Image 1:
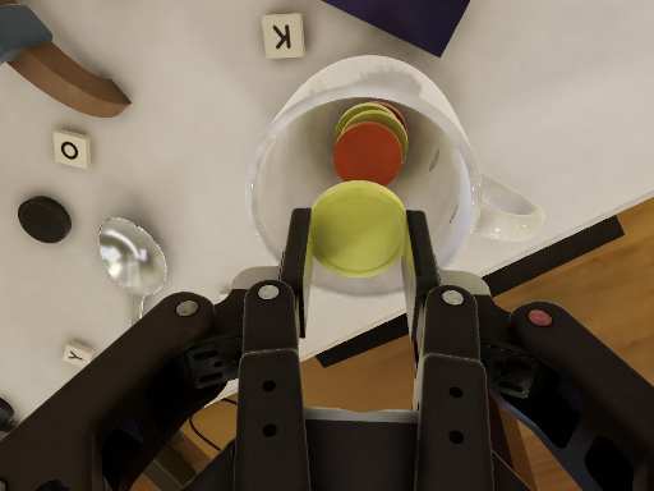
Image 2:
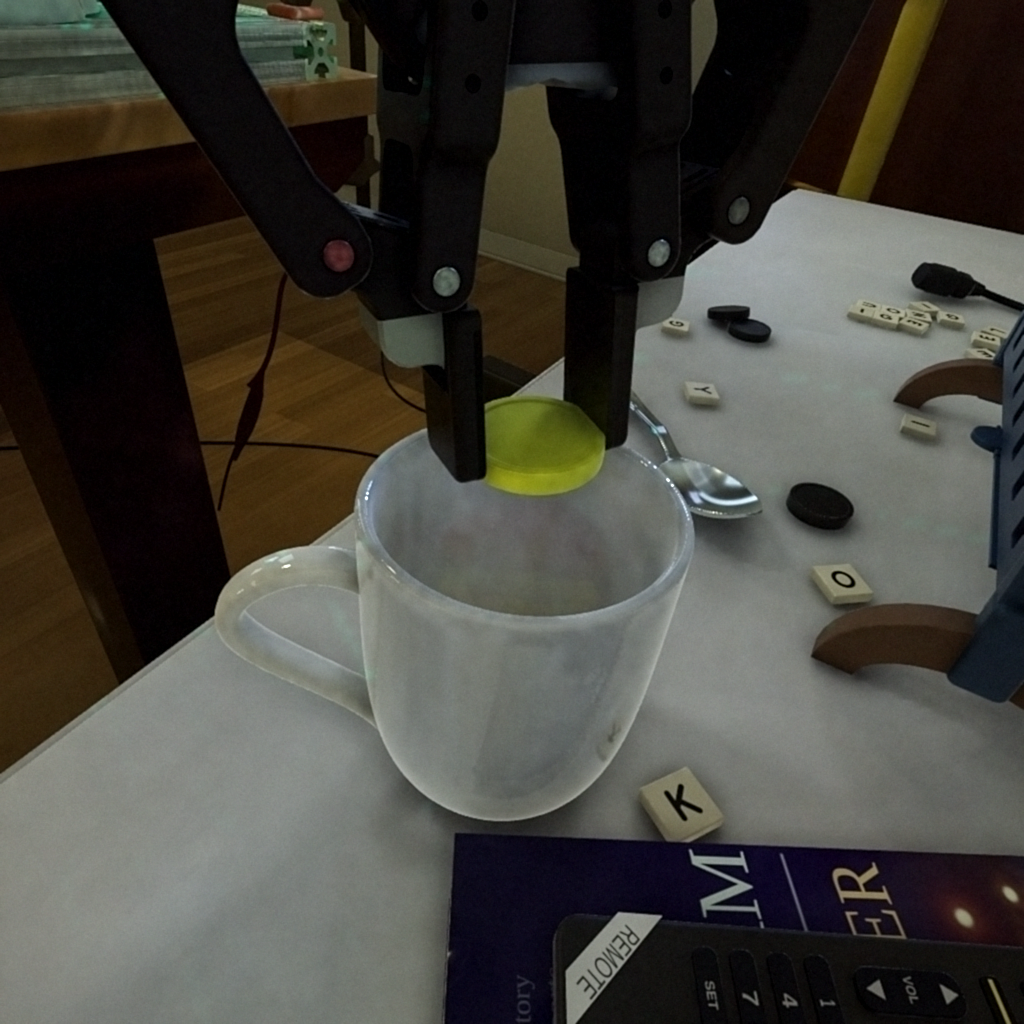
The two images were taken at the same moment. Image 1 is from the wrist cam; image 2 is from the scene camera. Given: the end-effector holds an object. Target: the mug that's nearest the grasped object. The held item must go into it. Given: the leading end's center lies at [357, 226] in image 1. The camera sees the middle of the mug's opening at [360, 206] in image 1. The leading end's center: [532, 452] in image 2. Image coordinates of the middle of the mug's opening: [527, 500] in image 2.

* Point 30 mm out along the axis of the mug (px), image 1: [354, 250]
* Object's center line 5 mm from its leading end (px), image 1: [357, 234]
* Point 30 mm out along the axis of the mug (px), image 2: [542, 391]
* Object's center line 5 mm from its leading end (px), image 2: [533, 434]
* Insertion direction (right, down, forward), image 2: [-0.10, 0.78, 0.62]
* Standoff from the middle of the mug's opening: 13.7 mm
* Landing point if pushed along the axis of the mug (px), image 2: [525, 498]
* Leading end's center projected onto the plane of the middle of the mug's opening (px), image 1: [360, 208]
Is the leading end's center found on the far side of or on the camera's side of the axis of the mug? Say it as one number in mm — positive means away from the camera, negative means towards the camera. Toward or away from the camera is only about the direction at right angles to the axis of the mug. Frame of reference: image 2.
0.6
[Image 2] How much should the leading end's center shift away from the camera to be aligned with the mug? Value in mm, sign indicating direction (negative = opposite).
-0.6
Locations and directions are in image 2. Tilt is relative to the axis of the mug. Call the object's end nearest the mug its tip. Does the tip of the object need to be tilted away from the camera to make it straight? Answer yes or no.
no
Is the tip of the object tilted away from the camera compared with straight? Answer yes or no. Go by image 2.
yes
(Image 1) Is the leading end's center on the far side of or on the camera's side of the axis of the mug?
Far side
